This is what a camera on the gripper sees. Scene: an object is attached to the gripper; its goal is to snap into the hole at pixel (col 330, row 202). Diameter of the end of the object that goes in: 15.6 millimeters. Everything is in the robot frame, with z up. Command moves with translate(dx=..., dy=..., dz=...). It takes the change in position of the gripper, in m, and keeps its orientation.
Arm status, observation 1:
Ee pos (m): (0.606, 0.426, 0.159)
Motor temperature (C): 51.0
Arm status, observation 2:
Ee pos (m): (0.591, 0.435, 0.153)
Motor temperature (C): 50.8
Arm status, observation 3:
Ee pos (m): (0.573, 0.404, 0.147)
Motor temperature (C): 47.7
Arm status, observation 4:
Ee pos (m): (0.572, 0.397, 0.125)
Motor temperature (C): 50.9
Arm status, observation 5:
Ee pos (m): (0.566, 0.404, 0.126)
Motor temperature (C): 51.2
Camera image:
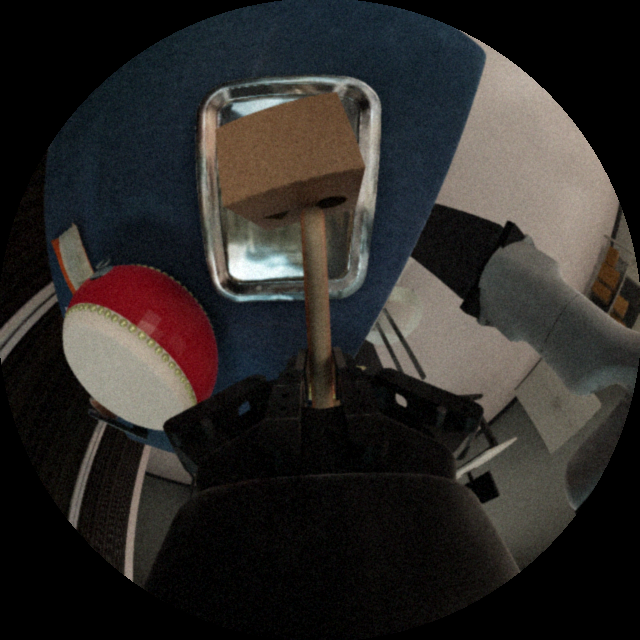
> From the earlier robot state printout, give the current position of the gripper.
(0.566, 0.404, 0.126)
